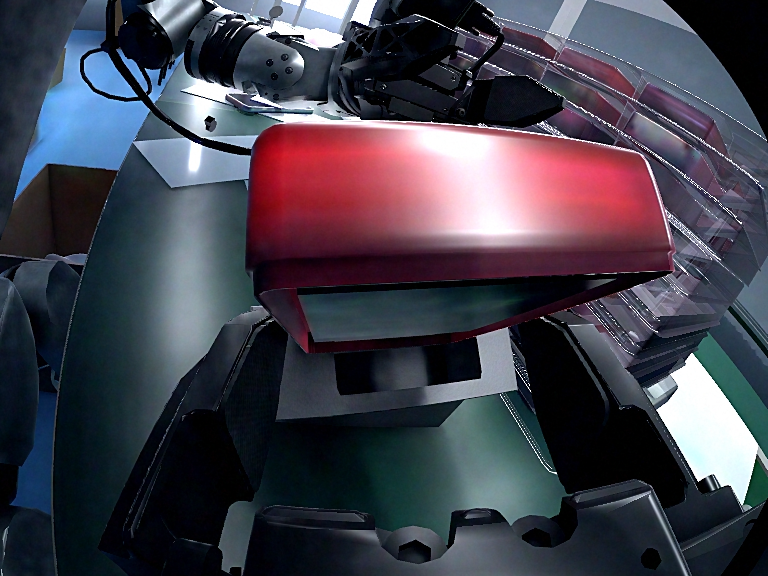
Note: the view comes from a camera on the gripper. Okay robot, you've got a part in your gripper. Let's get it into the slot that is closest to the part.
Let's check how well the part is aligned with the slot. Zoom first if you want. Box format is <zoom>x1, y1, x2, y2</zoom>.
<zoom>210, 30, 650, 470</zoom>
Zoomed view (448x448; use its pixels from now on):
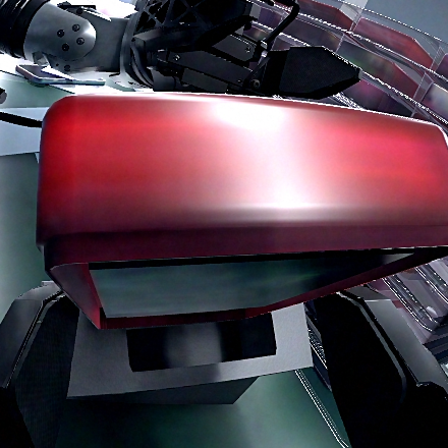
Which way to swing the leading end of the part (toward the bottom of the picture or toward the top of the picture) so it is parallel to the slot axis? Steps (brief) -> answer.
Leading end at (171, 300)
50 mm back along its center line: (197, 275)
If it were straight, that would be at (206, 261)
The difference has a component of 14.2 px toward the bottom of the picture
At about 3.65 px/mm, that's 14.2 / 3.65 = 3.9 mm
Its back end leans asin(3.9 / 50) = 4° that way, so its leading end points toward the top of the picture
Answer: down
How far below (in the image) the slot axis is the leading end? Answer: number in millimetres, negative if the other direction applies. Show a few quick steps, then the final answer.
Leading end at (171, 300), slot at (204, 337)
Gap along the axis ≈ 2.9 mm
Pushed straight in, it lands at (170, 301)
Its miss has a component of 35.0 px toward the top of the picture
Scale that way ≈ 2.51 px/mm
Offset = 35.0 / 2.51 = 13.9 mm
Answer: -13.9
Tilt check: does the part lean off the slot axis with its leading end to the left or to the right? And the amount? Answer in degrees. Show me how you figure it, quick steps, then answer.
Leading end at (171, 300)
50 mm back along its center line: (197, 275)
If it were straight, that would be at (206, 261)
The difference has a component of 9.5 px to the left
At about 3.68 px/mm, that's 9.5 / 3.68 = 2.6 mm
Its back end leans asin(2.6 / 50) = 3° that way, so its leading end points to the right
Answer: 3° right
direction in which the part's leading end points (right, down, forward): [-0.15, 0.22, 0.96]
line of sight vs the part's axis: 11°
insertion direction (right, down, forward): [-0.20, 0.30, 0.93]
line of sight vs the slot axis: 17°
